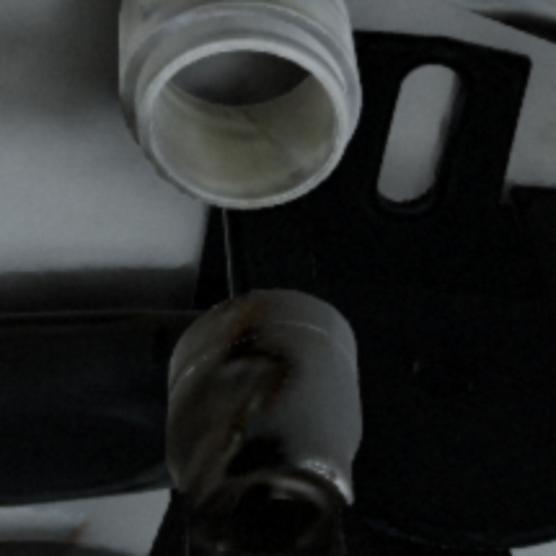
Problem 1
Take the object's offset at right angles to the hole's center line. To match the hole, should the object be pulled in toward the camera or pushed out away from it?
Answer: Pulled in
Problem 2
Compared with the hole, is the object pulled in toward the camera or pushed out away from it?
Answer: Pushed out
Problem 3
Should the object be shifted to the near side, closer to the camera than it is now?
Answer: Yes
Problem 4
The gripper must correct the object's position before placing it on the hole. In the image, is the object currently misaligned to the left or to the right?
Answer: To the left
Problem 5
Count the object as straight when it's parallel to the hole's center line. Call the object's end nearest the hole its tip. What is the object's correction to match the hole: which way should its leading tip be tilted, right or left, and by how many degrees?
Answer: Left, 4 degrees
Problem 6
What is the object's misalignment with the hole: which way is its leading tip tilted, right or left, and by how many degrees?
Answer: Right, 4 degrees
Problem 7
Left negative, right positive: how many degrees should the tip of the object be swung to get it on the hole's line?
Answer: -4°
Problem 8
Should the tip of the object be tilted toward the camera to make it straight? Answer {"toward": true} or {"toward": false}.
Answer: {"toward": true}
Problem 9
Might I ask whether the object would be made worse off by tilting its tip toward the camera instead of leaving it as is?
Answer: No
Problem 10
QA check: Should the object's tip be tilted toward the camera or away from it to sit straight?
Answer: The tip should be tilted 2° toward the camera.
